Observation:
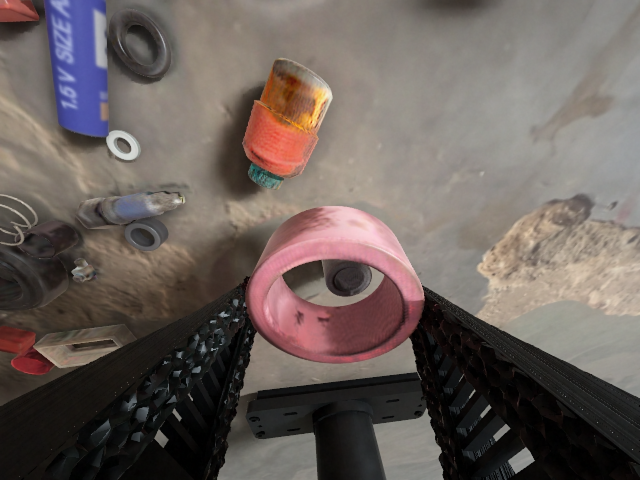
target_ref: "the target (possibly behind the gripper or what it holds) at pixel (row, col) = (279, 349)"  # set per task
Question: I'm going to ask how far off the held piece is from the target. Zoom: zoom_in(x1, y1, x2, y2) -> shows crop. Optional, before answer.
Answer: zoom_in(240, 170, 440, 370)
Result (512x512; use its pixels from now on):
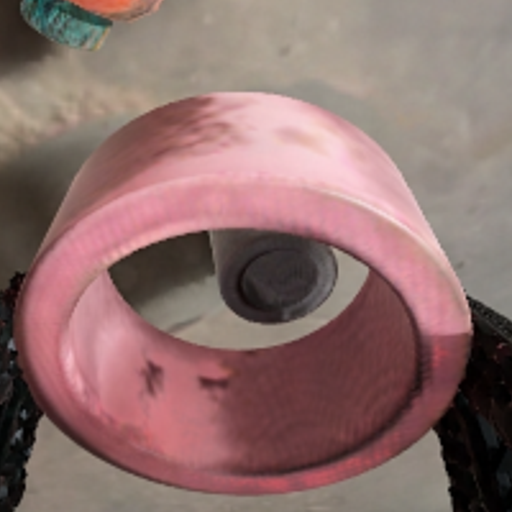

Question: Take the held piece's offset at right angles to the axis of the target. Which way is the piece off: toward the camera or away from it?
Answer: Toward the camera, 17 mm.

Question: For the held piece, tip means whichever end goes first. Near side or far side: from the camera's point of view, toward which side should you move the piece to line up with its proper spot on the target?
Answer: Far side

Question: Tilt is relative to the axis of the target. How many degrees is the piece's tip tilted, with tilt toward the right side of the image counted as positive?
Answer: 8.0°

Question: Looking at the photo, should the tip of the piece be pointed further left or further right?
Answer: It should be pointed further left.

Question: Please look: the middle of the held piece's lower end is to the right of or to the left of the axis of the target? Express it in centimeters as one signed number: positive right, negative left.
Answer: -0.7

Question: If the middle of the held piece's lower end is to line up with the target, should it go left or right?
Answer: Right
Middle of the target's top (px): (279, 281)
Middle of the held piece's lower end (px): (236, 254)
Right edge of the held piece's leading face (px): (415, 220)
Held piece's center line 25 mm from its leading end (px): (237, 351)
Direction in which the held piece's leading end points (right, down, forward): [0.04, -0.51, 0.86]
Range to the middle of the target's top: 12.5 cm
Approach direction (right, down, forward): [-0.09, -0.49, 0.86]
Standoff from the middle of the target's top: 0.7 cm
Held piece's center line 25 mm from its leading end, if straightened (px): (258, 349)
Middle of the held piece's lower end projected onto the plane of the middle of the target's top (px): (231, 233)
